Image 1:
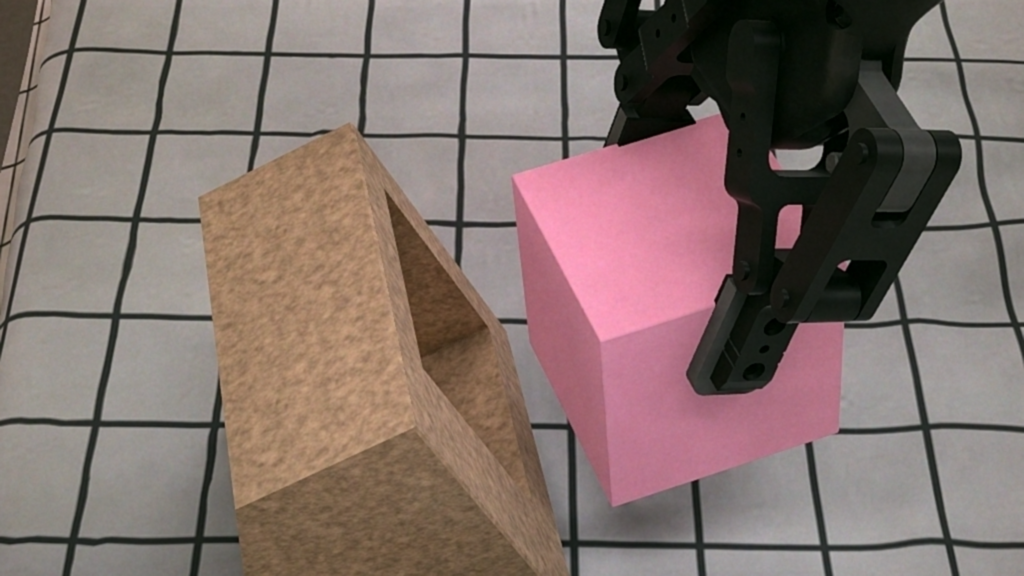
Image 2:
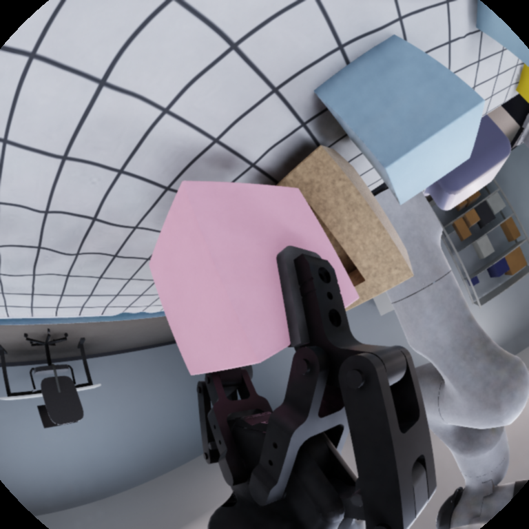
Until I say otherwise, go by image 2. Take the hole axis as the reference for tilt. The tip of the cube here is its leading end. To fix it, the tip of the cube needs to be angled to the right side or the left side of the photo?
It needs to be angled to the left side.

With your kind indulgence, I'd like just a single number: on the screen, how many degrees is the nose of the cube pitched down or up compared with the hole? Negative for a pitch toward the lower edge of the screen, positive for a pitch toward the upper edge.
-8.5°

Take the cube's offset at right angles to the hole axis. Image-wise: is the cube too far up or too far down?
Too far up
